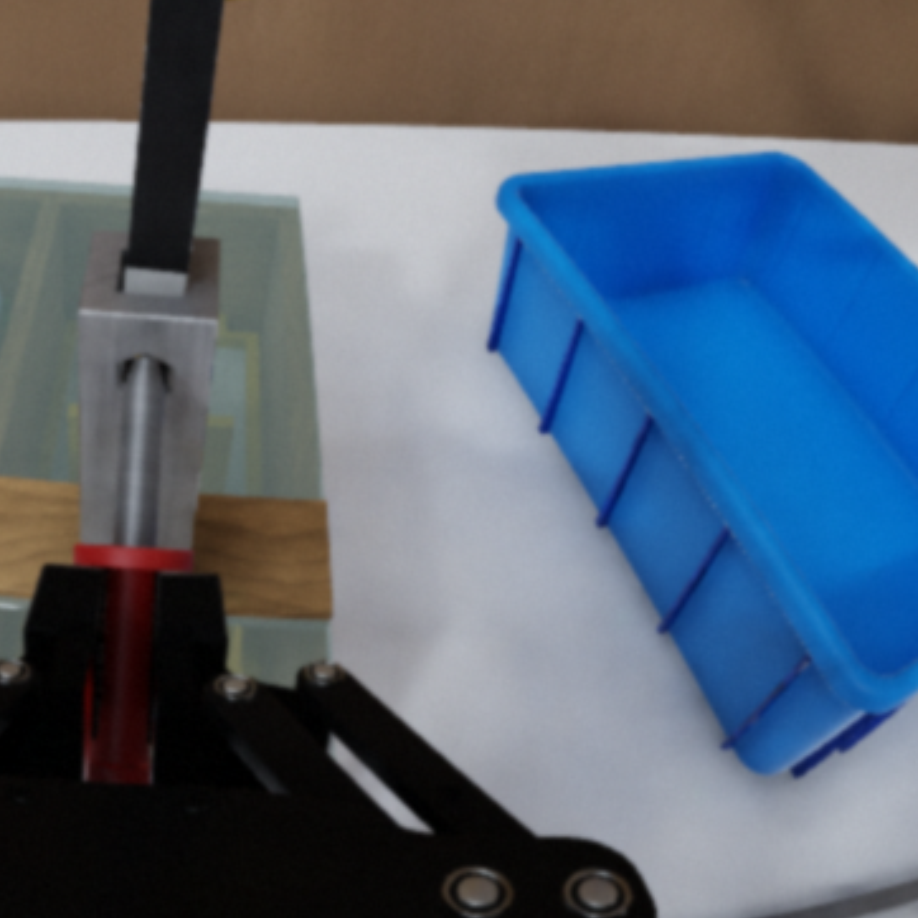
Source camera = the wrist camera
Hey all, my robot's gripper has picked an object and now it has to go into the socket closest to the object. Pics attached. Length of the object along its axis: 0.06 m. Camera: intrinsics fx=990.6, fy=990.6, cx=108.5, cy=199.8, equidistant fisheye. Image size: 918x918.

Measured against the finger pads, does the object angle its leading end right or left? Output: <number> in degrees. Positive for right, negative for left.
0
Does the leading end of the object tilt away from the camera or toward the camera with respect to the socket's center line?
toward
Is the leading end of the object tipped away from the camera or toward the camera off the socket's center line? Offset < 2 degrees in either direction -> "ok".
toward
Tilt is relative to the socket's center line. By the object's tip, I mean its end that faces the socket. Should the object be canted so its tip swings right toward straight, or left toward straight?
Right
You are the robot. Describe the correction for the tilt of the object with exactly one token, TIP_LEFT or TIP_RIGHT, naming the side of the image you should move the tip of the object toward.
TIP_RIGHT
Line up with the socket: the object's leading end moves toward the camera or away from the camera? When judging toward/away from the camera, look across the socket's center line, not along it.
away
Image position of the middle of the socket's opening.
(144, 376)
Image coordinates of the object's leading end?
(146, 357)
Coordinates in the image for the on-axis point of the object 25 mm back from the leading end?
(135, 533)
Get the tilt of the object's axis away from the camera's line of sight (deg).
78
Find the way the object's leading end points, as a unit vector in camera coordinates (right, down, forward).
[0.07, -0.93, 0.35]
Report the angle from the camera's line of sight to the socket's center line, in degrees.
45
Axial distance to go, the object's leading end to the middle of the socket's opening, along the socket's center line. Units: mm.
3 mm
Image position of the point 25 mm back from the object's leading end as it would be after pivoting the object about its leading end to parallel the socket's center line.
(131, 494)
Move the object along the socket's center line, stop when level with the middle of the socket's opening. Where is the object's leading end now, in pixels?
(147, 344)
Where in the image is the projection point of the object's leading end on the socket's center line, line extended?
(143, 390)
